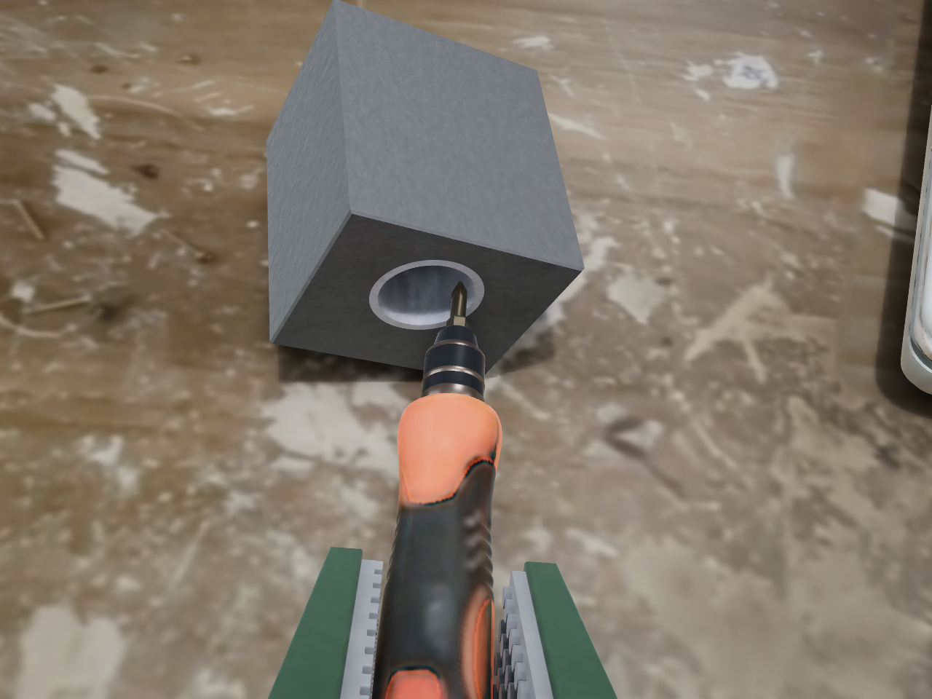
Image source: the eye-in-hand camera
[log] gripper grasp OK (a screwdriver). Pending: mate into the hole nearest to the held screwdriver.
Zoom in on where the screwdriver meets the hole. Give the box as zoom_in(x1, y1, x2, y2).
zoom_in(300, 200, 700, 600)
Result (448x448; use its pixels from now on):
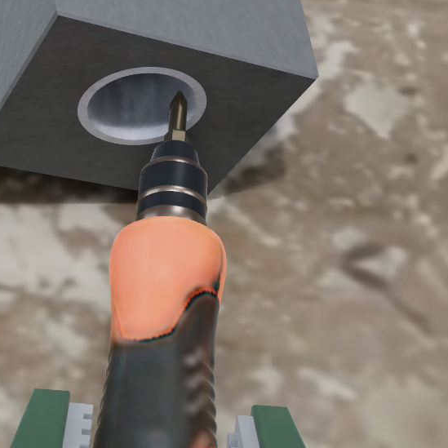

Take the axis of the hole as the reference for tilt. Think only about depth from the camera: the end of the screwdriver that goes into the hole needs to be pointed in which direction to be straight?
Toward the camera

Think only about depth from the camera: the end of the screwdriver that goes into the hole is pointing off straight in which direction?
Away from the camera

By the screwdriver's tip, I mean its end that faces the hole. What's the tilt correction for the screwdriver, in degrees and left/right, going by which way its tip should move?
10° left

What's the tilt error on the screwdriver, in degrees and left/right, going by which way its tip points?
10° right

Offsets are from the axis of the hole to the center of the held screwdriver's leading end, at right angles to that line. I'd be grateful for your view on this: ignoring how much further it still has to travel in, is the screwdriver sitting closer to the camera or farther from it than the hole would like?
closer

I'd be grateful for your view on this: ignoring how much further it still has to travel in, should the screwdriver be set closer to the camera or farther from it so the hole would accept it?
farther

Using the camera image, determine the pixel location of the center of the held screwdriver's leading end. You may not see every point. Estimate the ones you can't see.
[179, 92]

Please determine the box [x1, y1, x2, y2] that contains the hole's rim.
[87, 73, 197, 139]

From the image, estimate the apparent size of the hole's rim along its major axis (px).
111 px

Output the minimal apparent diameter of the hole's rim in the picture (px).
66 px

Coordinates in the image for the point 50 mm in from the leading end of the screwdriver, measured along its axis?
[162, 354]

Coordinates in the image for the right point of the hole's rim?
[197, 100]

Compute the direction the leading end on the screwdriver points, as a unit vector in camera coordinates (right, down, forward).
[0.05, -0.80, 0.60]

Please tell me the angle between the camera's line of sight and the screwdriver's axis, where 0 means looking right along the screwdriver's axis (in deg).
49°

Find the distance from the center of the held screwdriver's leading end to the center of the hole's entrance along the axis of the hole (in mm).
0.4 mm

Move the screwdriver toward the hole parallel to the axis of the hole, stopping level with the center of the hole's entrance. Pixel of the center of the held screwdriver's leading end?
[179, 90]
